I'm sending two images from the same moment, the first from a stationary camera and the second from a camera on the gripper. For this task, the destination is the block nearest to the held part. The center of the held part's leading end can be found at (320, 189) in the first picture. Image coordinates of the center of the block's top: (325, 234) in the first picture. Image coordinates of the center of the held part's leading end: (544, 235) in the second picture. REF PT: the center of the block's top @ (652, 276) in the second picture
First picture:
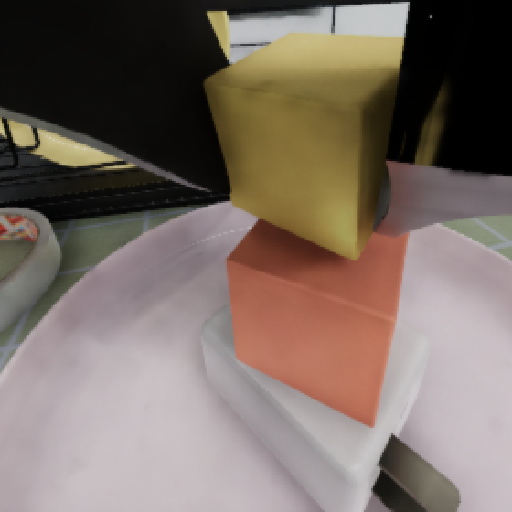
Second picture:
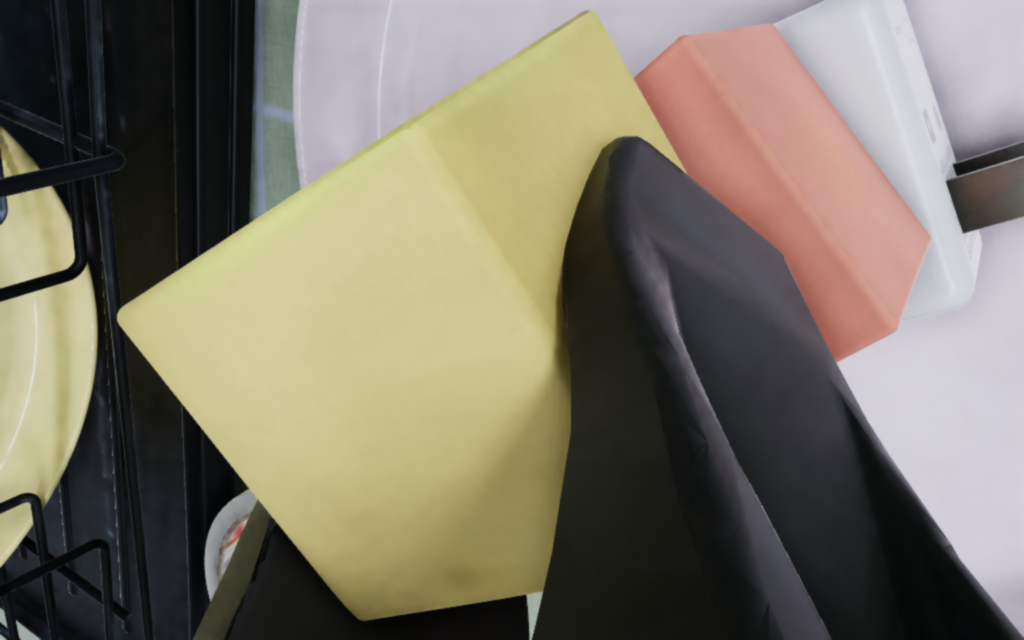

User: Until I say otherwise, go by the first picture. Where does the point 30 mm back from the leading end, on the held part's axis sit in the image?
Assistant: (316, 80)
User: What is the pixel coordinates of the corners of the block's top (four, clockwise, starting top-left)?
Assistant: (284, 185), (412, 212), (398, 320), (223, 259)
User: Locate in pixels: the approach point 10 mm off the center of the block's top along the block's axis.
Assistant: (327, 198)
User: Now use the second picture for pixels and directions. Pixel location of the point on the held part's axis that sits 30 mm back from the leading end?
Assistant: (406, 394)
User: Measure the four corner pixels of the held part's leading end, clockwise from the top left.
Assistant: (344, 166), (594, 0), (770, 315), (507, 407)
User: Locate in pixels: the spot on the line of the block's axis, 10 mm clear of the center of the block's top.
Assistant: (615, 305)
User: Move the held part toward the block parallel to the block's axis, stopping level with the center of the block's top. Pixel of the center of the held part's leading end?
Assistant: (569, 222)
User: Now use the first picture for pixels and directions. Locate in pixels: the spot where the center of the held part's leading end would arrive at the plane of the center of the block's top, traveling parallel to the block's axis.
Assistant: (319, 208)
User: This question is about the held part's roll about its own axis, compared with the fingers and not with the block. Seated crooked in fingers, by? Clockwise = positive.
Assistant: +11°
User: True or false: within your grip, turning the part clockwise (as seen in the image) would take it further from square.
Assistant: True
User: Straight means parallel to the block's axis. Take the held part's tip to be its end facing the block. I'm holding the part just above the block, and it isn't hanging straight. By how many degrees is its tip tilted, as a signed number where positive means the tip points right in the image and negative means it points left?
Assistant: 4°
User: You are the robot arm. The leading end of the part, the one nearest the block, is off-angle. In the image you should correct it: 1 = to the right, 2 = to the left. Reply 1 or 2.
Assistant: 2
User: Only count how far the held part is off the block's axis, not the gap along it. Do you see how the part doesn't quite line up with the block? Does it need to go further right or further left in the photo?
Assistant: It needs to go further right.
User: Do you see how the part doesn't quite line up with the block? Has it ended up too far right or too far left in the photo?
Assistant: It's ended up too far left.
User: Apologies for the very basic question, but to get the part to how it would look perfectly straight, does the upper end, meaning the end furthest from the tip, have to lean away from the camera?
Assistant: Yes
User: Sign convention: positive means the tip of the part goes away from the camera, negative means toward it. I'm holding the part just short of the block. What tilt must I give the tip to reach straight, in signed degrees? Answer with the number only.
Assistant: -11
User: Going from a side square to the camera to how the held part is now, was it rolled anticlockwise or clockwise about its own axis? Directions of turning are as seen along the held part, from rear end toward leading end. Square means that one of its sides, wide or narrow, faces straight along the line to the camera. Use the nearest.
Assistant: Clockwise
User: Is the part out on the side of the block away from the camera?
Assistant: Yes
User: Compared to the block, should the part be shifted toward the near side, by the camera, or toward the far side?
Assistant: Toward the near side, 11 mm.
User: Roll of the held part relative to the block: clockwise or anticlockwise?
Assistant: Clockwise
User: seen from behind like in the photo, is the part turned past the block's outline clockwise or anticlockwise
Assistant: clockwise
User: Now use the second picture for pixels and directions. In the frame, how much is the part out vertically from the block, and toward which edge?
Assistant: 5 mm, toward the top edge
